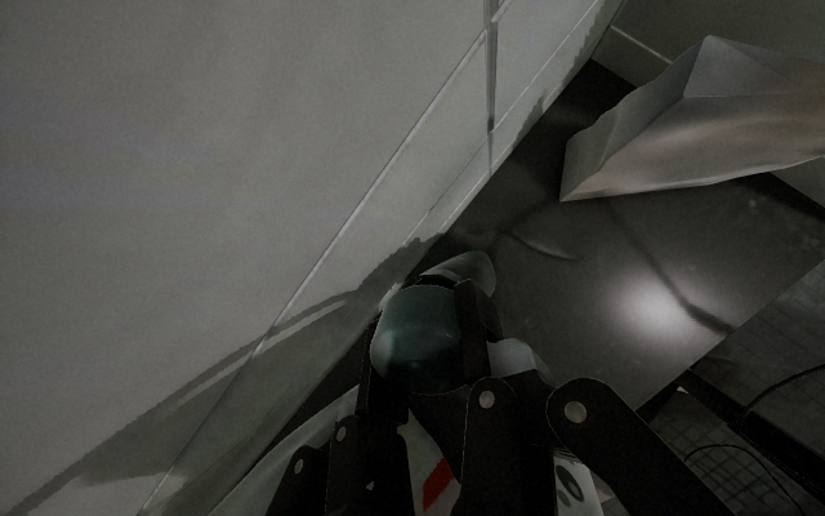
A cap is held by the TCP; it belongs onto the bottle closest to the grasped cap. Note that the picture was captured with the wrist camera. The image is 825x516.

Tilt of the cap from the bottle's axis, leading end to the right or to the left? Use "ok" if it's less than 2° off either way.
left
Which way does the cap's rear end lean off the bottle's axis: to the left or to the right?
right
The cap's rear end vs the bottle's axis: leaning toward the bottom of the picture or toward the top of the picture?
down
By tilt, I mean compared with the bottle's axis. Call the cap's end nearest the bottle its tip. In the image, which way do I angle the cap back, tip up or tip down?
Tip down
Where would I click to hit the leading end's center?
(427, 317)
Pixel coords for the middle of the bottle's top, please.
(432, 311)
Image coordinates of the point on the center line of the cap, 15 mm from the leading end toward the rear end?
(422, 346)
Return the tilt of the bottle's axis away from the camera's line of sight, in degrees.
19
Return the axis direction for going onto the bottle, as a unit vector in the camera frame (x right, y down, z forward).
[0.26, -0.08, 0.96]
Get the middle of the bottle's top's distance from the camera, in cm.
12.7 cm
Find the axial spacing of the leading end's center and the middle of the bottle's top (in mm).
10
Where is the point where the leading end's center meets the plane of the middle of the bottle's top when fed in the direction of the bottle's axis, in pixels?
(432, 311)
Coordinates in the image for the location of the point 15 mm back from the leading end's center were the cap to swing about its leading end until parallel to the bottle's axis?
(418, 329)
